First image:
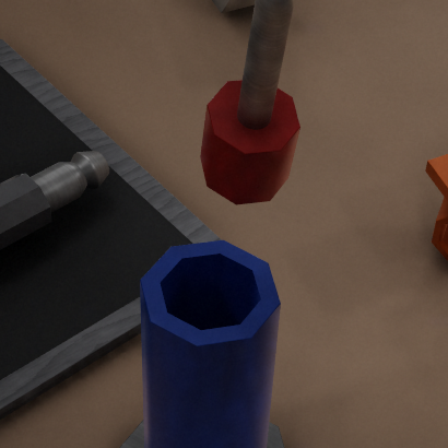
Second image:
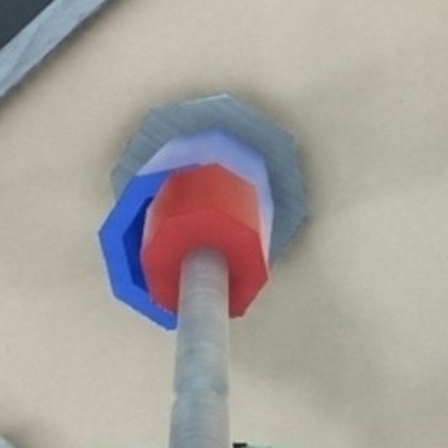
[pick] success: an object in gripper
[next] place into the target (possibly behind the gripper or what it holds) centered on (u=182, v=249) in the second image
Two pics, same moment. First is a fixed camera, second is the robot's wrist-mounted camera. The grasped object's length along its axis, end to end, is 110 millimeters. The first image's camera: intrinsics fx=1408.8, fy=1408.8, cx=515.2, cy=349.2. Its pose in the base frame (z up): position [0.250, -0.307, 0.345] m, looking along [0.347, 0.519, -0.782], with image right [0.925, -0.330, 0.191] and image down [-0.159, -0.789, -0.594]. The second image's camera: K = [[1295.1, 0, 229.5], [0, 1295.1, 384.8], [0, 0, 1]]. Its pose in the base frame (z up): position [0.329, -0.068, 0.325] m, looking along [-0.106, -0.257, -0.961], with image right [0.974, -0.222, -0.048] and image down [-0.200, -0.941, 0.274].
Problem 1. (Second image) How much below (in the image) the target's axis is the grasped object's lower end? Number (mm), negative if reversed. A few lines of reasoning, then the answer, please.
Leading end at (206, 218), target at (182, 249)
Gap along the axis ≈ 30.5 mm
Pushed straight in, it lands at (216, 193)
Its miss has a component of 55.3 px toward the top of the picture
Scale that way ≈ 5.33 px/mm
Offset = 55.3 / 5.33 = 10.4 mm
Final answer: -10.4
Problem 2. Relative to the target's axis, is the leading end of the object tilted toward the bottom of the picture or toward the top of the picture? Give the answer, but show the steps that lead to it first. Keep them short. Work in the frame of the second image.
Leading end at (206, 218)
50 mm back along its center line: (202, 356)
If it were straight, that would be at (179, 278)
The difference has a component of 80.7 px toward the bottom of the picture
At about 7.65 px/mm, that's 80.7 / 7.65 = 10.5 mm
Its back end leans asin(10.5 / 50) = 12° that way, so its leading end points toward the top of the picture
Final answer: up
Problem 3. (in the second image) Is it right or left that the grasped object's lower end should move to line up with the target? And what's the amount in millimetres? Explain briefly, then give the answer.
Leading end at (206, 218), target at (182, 249)
Gap along the axis ≈ 30.5 mm
Pushed straight in, it lands at (216, 193)
Its miss has a component of 34.7 px right
Scale that way ≈ 5.34 px/mm
Offset = 34.7 / 5.34 = 6.5 mm
Final answer: 6.5 mm left
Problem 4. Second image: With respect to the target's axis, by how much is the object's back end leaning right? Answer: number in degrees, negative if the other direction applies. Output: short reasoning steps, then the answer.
Leading end at (206, 218)
50 mm back along its center line: (202, 356)
If it were straight, that would be at (179, 278)
The difference has a component of 20.8 px right
At about 7.82 px/mm, that's 20.8 / 7.82 = 2.7 mm
Its back end leans asin(2.7 / 50) = 3° that way, so its leading end points left
Final answer: 3
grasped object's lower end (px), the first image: (244, 168)
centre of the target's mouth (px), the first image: (210, 291)
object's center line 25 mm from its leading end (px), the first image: (256, 104)
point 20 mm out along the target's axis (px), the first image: (212, 234)
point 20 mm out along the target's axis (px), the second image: (172, 268)
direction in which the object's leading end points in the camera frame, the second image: [-0.01, -0.47, 0.88]
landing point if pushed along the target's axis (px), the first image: (239, 257)
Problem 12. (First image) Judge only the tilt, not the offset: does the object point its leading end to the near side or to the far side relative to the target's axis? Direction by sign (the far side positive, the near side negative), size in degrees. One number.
12
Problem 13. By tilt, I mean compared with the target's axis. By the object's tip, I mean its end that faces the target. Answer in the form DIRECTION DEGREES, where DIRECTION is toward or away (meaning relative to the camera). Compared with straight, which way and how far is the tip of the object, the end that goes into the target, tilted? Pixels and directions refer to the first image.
away 12
